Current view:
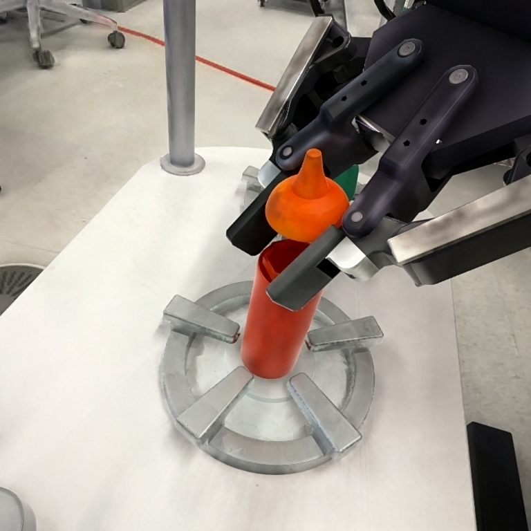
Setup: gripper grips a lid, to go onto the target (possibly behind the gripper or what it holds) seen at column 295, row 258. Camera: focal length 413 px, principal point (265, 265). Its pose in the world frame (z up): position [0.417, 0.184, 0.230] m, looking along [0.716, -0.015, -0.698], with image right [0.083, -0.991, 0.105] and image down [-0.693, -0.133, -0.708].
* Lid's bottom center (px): (307, 212)
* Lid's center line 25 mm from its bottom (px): (311, 160)
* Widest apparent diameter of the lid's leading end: 86 px
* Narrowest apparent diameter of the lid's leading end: 57 px
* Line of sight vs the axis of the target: 47°
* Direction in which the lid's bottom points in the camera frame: [0.02, 0.66, 0.75]
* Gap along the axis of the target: 28.4 mm
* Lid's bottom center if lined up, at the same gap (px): (305, 209)
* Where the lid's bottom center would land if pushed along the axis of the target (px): (297, 261)
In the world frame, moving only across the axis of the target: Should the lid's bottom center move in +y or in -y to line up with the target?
+y
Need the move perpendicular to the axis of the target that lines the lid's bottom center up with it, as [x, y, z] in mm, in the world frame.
[1.6, 0.8, 0.0]
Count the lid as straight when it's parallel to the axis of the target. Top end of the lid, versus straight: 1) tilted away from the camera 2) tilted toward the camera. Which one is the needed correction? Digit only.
1
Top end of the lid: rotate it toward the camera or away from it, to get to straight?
Away
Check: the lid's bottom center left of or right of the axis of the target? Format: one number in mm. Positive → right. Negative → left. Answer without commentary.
1.0
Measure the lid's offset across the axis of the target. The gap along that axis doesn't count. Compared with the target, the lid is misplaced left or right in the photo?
Right
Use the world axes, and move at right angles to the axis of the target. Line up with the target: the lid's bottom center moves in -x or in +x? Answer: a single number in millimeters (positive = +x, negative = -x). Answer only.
1.6
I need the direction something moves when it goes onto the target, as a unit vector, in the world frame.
[0.00, 0.00, -1.00]
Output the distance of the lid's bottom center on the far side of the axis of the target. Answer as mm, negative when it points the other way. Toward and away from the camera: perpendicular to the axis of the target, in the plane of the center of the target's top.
-1.5
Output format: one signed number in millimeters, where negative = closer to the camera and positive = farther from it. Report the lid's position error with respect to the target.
-1.5
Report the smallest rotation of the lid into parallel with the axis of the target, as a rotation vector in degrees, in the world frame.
[7, 4, 0]
